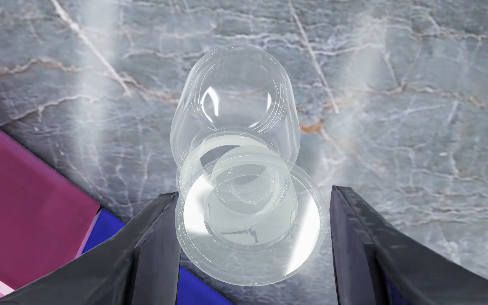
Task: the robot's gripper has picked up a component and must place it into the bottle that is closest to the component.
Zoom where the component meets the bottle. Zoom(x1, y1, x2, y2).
zoom(170, 80, 360, 270)
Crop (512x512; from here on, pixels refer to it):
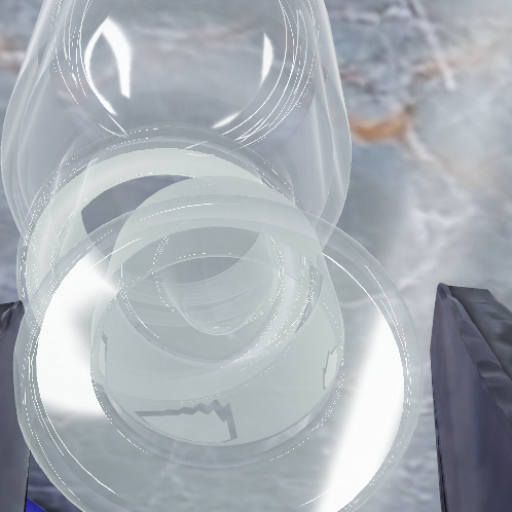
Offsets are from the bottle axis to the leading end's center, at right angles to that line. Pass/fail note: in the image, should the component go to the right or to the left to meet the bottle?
To the left
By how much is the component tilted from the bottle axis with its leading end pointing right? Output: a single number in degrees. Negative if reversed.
0
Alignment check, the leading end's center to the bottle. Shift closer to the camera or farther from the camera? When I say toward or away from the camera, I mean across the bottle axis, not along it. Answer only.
farther
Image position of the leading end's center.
(217, 272)
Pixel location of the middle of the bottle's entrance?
(168, 278)
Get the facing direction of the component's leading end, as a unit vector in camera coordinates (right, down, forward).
[0.01, -0.43, 0.91]
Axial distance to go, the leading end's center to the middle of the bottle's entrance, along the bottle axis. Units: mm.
8 mm
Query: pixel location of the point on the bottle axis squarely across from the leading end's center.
(165, 314)
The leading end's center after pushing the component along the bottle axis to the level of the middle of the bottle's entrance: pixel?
(217, 236)
